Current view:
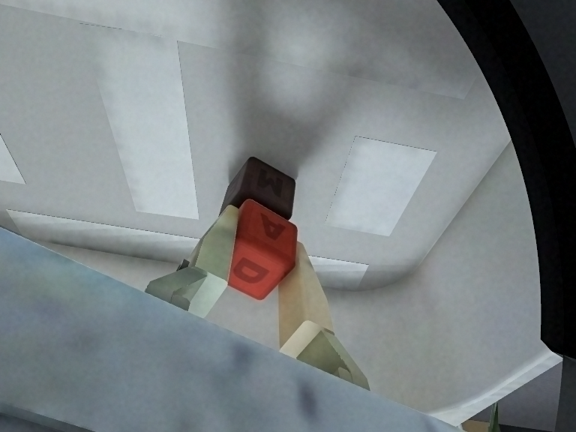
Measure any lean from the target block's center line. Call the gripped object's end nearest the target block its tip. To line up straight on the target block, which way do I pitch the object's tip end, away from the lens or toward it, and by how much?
Toward the lens, 11°
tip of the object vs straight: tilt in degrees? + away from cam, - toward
+11°
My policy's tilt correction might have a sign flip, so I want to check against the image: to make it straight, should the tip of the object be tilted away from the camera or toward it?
The tip should be tilted toward the camera.
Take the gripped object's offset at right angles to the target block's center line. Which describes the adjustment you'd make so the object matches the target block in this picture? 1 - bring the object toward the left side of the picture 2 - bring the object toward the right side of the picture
1
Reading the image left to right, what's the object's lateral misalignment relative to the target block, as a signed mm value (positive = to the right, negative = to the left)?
+3.9 mm
